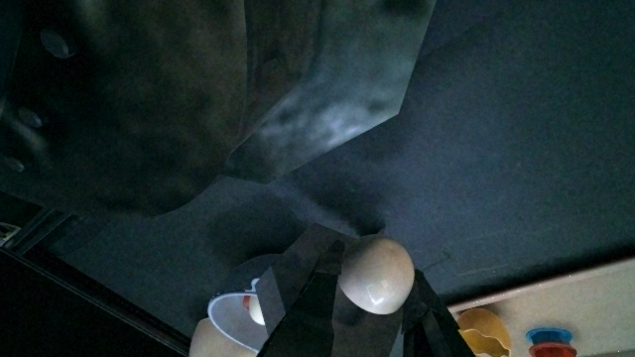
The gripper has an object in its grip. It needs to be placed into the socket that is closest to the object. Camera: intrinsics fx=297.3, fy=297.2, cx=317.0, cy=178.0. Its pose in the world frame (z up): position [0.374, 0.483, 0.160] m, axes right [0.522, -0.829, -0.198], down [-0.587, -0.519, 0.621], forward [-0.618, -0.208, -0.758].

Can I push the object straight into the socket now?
Not yet. Tilt the object's back end 12.7 deg down in the image and 4.0 deg farther from the camera, pivoting on its leading end. Shift the object 4.1 mm up in the image and 2.6 mm closer to the camera. Then guide it straight in.

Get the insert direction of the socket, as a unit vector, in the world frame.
[-1.00, -0.07, 0.00]

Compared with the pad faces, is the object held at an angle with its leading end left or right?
right

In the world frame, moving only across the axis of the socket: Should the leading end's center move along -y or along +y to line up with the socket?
+y

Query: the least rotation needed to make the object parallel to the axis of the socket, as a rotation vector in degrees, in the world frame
[0, -5, -12]

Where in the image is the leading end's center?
(370, 279)

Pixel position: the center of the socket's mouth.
(343, 289)

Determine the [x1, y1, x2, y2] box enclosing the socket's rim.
[313, 257, 372, 326]

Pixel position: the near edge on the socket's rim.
(320, 306)

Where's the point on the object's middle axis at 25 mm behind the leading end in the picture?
(389, 251)

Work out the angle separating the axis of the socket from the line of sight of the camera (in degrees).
39.8 deg

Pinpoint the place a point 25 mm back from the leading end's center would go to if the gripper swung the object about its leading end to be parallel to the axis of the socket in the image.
(399, 258)

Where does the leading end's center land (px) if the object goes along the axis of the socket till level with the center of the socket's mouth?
(350, 293)
